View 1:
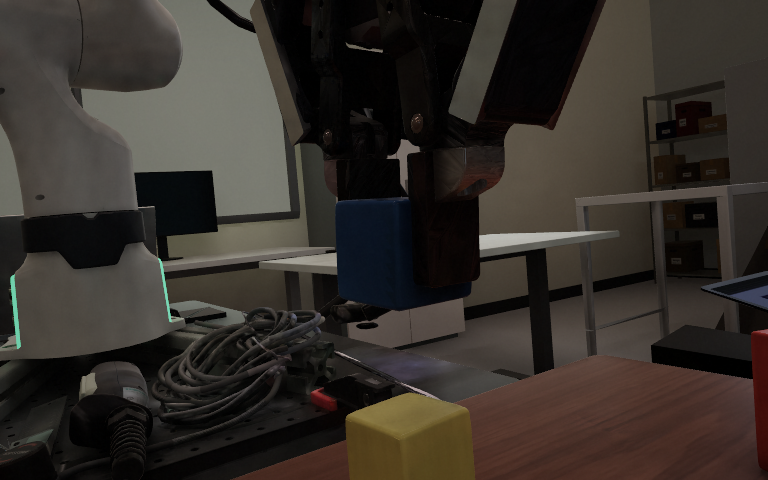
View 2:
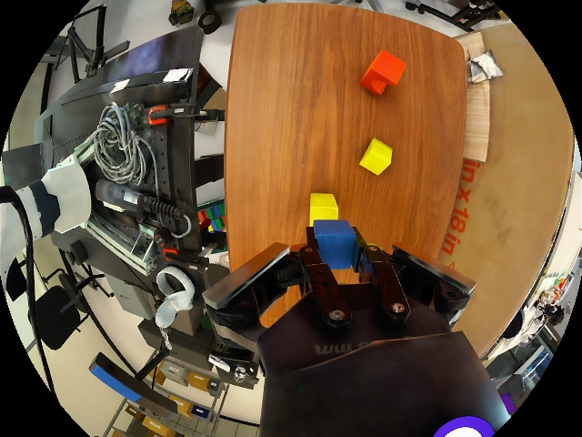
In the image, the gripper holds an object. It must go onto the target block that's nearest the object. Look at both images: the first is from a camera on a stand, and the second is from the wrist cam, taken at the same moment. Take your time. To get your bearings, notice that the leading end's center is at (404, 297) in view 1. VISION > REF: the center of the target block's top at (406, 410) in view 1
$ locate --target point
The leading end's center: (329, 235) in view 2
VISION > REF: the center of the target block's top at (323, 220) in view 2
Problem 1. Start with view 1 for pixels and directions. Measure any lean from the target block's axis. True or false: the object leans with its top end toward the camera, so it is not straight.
True
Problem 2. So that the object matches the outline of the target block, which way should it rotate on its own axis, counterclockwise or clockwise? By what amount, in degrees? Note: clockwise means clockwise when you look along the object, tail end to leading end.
1 deg counterclockwise
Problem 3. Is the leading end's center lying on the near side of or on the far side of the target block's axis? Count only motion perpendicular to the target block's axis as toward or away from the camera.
Near side
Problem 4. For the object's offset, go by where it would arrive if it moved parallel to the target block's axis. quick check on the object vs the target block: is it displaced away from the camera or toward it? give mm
toward the camera, 1.8 mm
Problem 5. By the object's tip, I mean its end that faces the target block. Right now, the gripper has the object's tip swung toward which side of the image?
Left
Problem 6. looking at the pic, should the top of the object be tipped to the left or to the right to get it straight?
left
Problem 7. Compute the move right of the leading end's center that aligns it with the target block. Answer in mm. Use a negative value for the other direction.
-2.4
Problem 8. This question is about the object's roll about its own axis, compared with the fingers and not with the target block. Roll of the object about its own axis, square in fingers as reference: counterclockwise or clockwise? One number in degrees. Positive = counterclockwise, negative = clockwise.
-1
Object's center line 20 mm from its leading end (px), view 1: (402, 233)
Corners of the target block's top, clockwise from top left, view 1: (341, 413), (409, 390), (472, 406), (402, 435)
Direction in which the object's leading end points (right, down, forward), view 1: [0.04, 1.00, 0.09]
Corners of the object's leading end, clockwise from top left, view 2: (312, 218), (347, 219), (343, 250), (310, 250)
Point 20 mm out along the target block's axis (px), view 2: (324, 228)
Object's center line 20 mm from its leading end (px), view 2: (332, 246)
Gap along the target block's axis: 35.8 mm
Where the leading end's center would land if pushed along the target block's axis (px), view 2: (326, 220)
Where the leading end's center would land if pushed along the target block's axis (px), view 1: (413, 411)
